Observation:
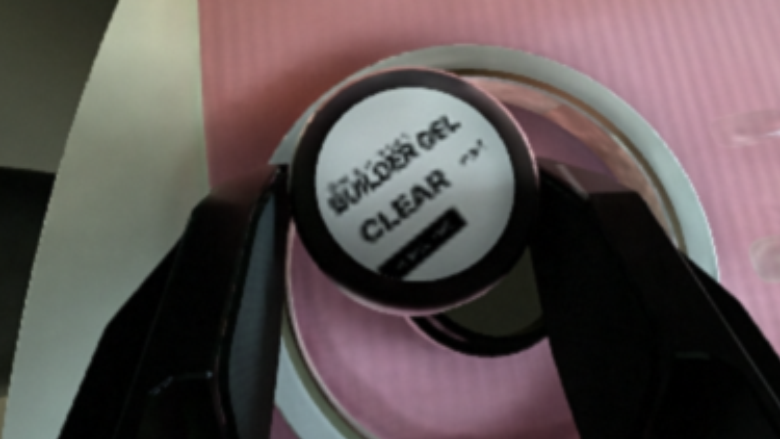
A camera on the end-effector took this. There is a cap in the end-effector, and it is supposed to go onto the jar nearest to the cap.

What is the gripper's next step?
Shift the cap 15.7 mm to the right and 6.9 mm toward the bottom of the picture. Then guide it straight on.
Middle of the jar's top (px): (497, 248)
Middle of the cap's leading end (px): (408, 202)
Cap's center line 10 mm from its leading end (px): (413, 189)
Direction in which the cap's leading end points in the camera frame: [-0.03, 0.29, 0.96]
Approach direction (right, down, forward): [-0.04, 0.28, 0.96]
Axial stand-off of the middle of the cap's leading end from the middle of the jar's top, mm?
Hard to tell from nearly end-on: about 0 to 11 mm. A look from the side would settle it.
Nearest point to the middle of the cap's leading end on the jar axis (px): (503, 244)
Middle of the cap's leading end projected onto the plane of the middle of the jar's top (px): (406, 207)
